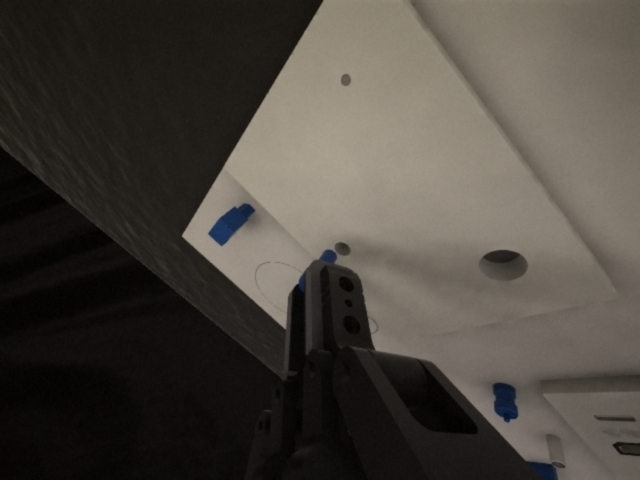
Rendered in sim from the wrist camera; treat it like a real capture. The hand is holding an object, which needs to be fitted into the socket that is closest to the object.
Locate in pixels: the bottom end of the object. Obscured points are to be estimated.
(330, 255)

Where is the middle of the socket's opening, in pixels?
(342, 249)

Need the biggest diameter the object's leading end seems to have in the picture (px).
15 px

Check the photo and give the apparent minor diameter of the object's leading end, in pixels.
12 px

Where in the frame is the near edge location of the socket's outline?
(345, 244)

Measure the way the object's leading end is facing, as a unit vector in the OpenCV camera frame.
[0.33, -0.45, 0.83]

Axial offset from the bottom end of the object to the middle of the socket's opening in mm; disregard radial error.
9.1 mm

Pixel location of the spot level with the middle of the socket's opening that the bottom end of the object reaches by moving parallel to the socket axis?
(336, 245)

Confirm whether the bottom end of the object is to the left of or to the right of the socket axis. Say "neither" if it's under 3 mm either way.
left

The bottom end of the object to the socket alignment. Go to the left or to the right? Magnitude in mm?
right, 3.9 mm

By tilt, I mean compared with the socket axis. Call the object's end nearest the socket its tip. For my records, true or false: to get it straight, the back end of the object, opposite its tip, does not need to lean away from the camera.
False

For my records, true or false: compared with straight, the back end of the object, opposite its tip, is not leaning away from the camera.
True
